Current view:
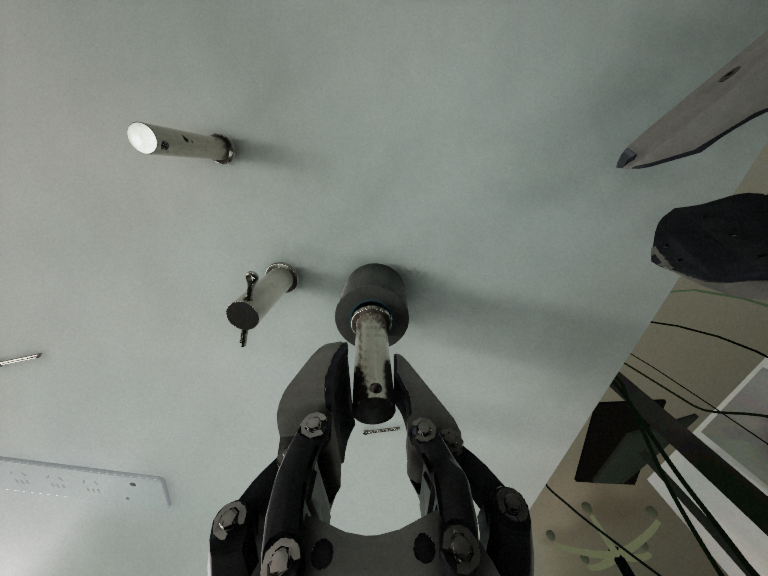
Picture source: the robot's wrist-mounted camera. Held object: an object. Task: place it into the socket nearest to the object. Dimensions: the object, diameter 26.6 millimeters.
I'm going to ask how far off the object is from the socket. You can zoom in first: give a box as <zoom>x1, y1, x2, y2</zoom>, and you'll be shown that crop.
<zoom>290, 270, 490, 470</zoom>
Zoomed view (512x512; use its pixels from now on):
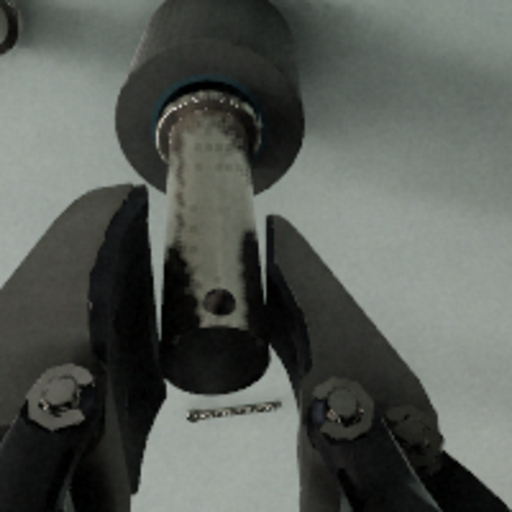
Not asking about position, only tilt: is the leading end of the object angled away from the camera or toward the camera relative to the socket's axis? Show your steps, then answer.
Leading end at (208, 132)
50 mm back along its center line: (212, 293)
If it were straight, that would be at (190, 269)
The difference has a component of 23.5 px away from the camera
At about 4.11 px/mm, that's 23.5 / 4.11 = 5.7 mm
Its rear end leans asin(5.7 / 50) = 7° that way, so its leading end points toward the camera
Answer: toward
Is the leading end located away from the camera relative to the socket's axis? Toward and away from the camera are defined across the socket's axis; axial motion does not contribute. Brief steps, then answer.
Leading end at (208, 132), socket at (209, 127)
Gap along the axis ≈ 5.5 mm
Pushed straight in, it lands at (209, 121)
Its miss has a component of 5.8 px toward the camera
Scale that way ≈ 3.31 px/mm
Offset = 5.8 / 3.31 = 1.8 mm
Answer: no
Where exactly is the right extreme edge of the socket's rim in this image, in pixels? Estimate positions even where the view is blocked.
(261, 133)
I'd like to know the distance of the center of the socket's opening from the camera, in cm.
18.1 cm
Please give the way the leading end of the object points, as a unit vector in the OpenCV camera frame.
[-0.06, -0.51, 0.86]
